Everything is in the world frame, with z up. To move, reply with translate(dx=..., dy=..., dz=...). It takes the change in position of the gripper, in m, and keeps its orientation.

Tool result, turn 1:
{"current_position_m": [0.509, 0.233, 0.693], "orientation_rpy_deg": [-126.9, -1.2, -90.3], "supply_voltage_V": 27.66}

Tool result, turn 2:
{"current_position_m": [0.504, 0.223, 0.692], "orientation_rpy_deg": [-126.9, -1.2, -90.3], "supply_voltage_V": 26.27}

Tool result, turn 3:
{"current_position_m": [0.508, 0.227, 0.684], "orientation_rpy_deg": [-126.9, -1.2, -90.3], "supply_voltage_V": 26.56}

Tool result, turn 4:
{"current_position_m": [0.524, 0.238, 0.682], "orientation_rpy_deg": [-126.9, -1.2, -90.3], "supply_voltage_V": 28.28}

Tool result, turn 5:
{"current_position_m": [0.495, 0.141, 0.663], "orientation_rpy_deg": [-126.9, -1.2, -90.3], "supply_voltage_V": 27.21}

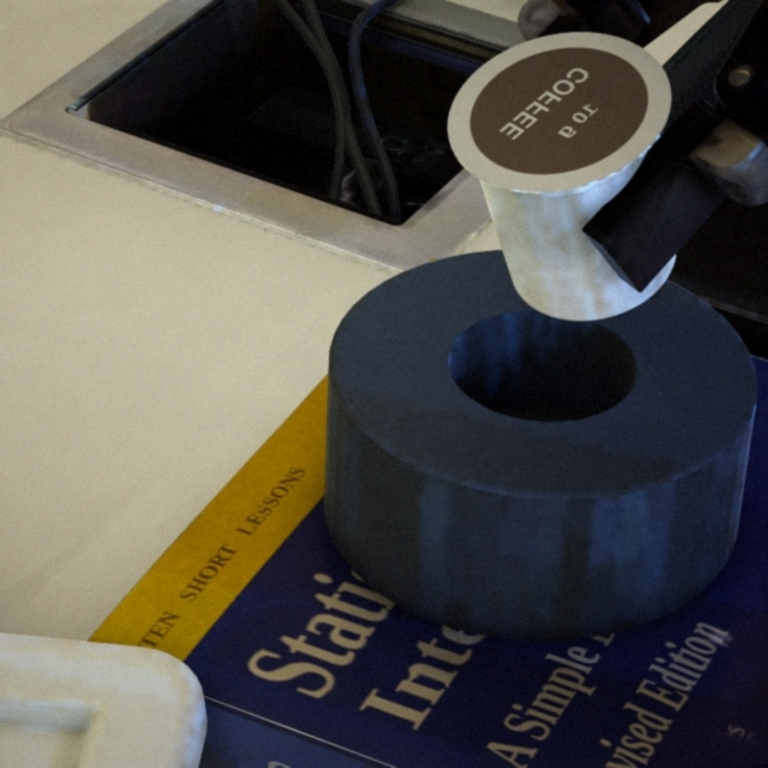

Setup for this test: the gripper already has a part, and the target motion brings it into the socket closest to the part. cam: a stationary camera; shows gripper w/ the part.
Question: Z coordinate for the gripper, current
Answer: 0.663
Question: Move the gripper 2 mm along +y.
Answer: translate(dx=0.000, dy=0.002, dz=0.000)
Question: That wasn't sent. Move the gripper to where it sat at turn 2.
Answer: translate(dx=0.009, dy=0.082, dz=0.029)
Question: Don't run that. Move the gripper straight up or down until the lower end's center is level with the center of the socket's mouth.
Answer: translate(dx=0.000, dy=0.000, dz=-0.038)
